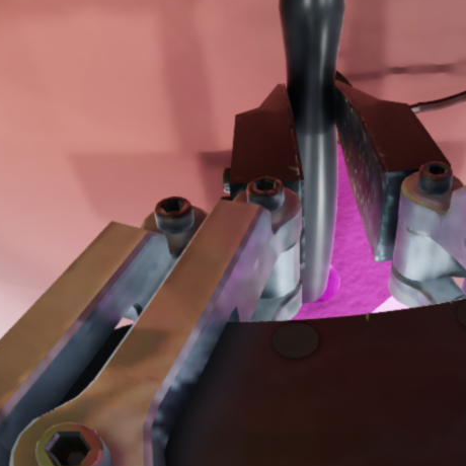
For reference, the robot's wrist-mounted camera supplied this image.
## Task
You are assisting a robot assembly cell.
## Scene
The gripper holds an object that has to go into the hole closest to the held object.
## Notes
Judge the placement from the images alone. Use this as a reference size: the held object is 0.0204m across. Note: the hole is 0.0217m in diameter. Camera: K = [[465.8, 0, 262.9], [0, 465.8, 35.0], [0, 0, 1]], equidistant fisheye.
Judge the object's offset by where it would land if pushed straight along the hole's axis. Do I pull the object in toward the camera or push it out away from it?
Push it out away from the camera, 4 mm.
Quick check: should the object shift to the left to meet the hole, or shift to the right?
It should shift to the right.
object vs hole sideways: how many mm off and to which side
5 mm, left
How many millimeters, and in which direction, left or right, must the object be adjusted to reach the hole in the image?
5 mm, right
